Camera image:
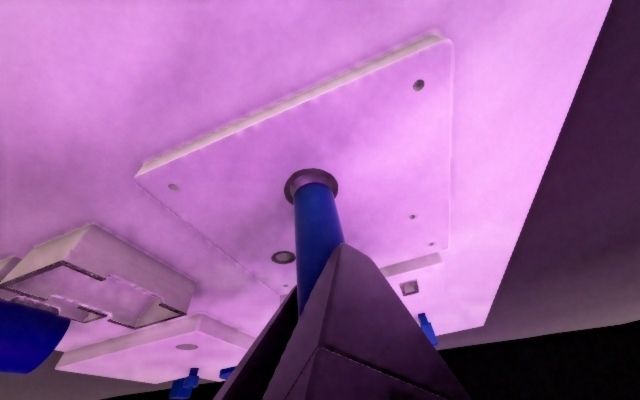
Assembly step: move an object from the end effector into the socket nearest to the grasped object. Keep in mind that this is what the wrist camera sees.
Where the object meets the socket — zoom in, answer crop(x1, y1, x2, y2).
crop(210, 140, 380, 310)
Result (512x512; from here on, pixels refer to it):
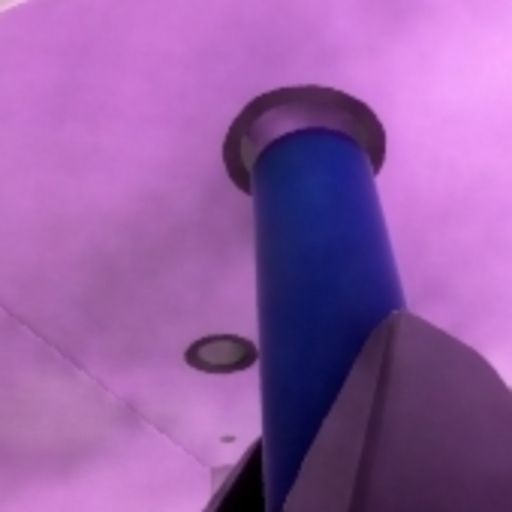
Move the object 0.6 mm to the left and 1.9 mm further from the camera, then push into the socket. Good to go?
No. That move goes the wrong way. Swing the object's rear end 4.3° further from the camera, pivoting on its leading end. Move the object 0.6 mm to the left and 1.9 mm nearer to the camera. Then slide it straight in.
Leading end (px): (311, 174)
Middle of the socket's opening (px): (304, 152)
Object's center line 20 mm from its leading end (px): (328, 286)
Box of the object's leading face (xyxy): [251, 125, 371, 219]
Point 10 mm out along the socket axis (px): (309, 205)
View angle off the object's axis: 38.5°
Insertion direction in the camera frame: [-0.10, -0.68, 0.73]
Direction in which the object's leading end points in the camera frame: [-0.12, -0.62, 0.77]
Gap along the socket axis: 2.5 mm
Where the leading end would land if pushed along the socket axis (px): (310, 162)
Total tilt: 4.6°
